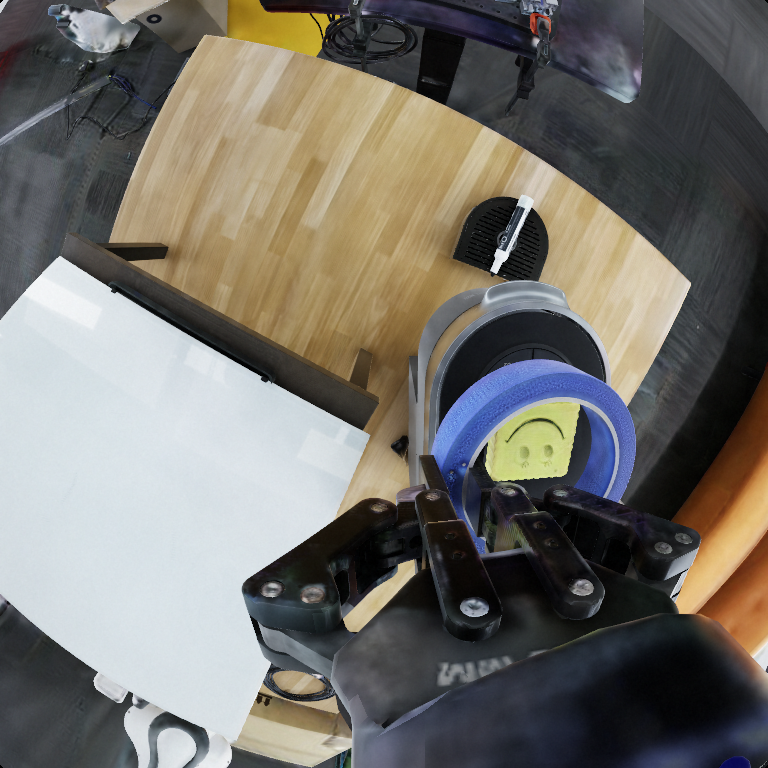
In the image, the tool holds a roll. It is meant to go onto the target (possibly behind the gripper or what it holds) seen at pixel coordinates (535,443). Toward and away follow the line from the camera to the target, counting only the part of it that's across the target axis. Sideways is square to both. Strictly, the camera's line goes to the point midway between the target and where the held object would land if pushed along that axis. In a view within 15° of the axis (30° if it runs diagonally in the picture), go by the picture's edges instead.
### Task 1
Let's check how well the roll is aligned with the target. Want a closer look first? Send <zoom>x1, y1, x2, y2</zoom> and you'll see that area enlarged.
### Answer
<zoom>430, 310, 730, 610</zoom>
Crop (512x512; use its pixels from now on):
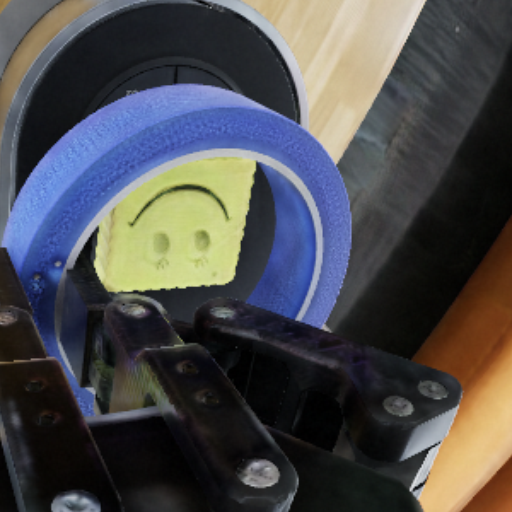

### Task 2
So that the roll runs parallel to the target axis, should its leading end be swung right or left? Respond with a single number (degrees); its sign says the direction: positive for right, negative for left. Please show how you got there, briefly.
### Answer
Leading end at (167, 253)
20 mm back along its center line: (193, 285)
If it were straight, that would be at (189, 288)
The difference has a component of 4.9 px right
At about 3.65 px/mm, that's 4.9 / 3.65 = 1.3 mm
Its tail end leans asin(1.3 / 20) = 4° that way, so its leading end points left
Final answer: 4

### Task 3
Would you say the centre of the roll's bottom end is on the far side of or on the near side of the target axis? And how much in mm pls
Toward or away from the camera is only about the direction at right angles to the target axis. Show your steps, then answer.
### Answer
Leading end at (167, 253), target at (180, 227)
Gap along the axis ≈ 22.1 mm
Pushed straight on, it lands at (146, 220)
Its miss has a component of 26.0 px to the near side
Scale that way ≈ 2.45 px/mm
Offset = 26.0 / 2.45 = 10.6 mm
Final answer: 10.6 mm to the near side

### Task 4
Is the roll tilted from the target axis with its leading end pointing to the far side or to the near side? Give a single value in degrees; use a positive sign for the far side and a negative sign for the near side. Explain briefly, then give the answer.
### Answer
If it were straight, the roll would be seen about 36° from end-on
It's seen about 36° from end-on
Its tail end leans 36 - 36 = 0°
Final answer: 0
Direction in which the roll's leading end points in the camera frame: [-0.02, -0.27, 0.96]
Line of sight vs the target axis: 35°
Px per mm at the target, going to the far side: 2.4
